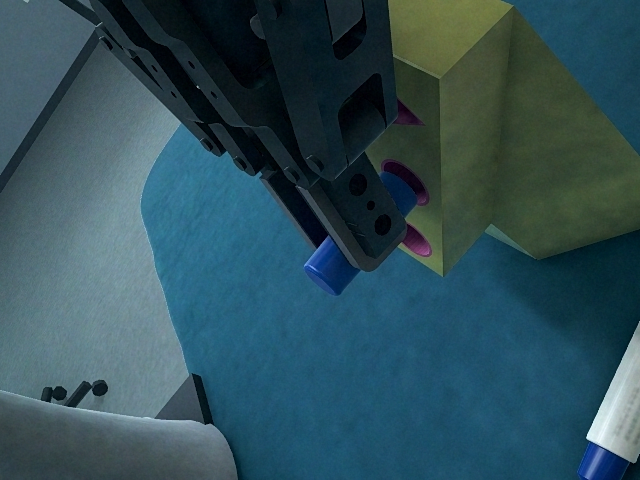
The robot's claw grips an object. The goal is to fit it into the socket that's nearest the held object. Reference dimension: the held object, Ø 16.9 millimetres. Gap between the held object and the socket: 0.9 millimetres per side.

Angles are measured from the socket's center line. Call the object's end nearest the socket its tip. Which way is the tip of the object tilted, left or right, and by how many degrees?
Left, 4 degrees

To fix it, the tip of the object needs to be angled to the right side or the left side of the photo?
It needs to be angled to the right side.

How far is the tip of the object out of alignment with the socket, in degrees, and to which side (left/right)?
4 degrees, left

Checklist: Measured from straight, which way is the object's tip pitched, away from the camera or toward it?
The tip is pitched 3° toward the camera.

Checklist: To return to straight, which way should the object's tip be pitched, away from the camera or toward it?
The tip should be pitched 3° away from the camera.
